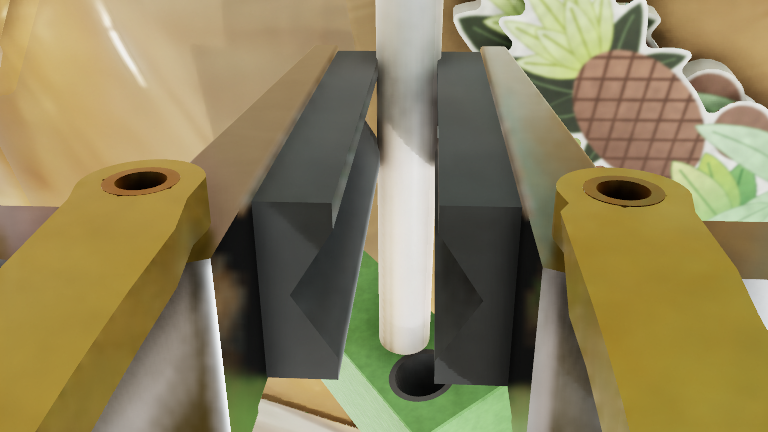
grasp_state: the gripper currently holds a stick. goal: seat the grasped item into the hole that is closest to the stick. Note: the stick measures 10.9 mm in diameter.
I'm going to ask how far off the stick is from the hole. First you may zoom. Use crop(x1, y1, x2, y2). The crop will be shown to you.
crop(300, 182, 550, 432)
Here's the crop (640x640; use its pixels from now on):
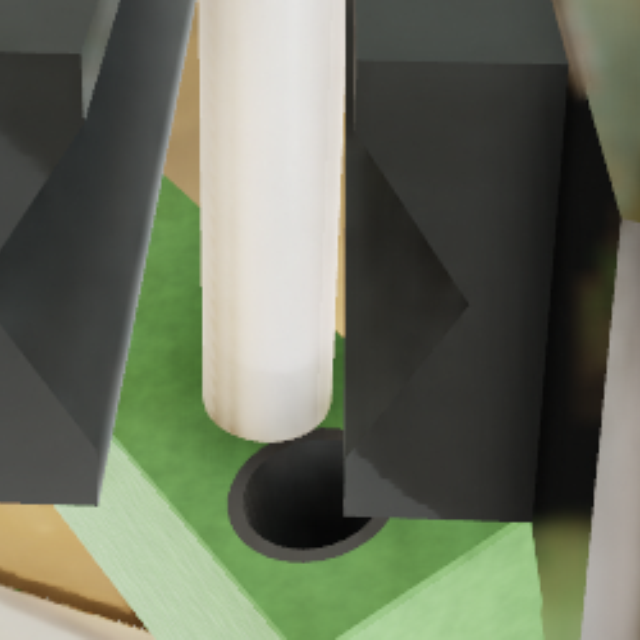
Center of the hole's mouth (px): [313, 492]
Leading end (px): [267, 401]
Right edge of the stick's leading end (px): [329, 394]
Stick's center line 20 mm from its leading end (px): [269, 218]
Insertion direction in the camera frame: [0.21, 0.80, 0.56]
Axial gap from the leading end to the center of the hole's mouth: 1.6 mm
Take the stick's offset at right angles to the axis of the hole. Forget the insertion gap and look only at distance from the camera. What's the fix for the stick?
Move it toward the camera.
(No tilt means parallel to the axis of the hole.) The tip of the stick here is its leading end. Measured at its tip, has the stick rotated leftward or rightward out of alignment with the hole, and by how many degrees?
Leftward, 11.9°
